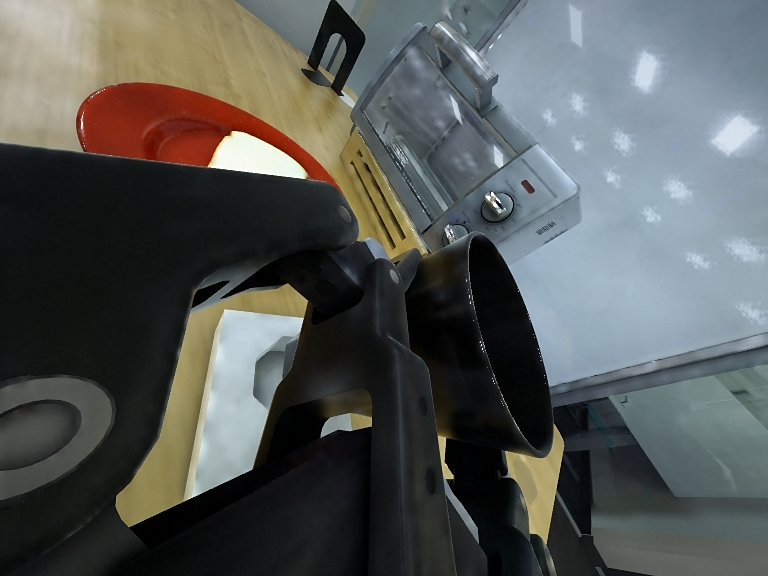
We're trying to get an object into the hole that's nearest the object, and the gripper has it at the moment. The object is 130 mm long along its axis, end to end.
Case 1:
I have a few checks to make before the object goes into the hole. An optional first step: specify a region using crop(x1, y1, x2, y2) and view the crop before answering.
crop(100, 100, 500, 500)
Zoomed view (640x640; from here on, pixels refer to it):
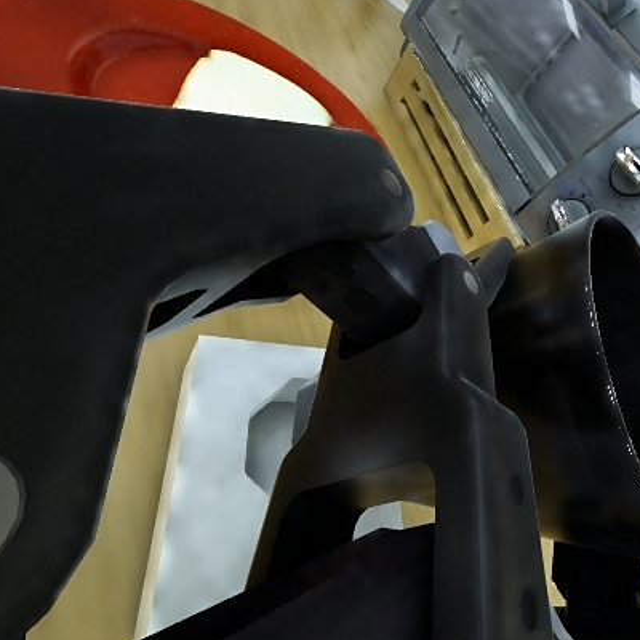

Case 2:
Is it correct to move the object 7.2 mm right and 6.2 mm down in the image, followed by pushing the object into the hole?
Not yet. That move goes the wrong way. Swing the object's tail end 10° left and 10° up in the image, pivoting on its leading end. Move the object 7.2 mm left and 6.2 mm down in the image. Then slide it straight in.
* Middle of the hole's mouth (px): (316, 438)
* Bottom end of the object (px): (347, 419)
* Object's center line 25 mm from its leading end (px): (382, 413)
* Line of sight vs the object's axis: 32°
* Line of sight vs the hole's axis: 25°
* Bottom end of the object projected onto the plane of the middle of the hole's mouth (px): (334, 428)
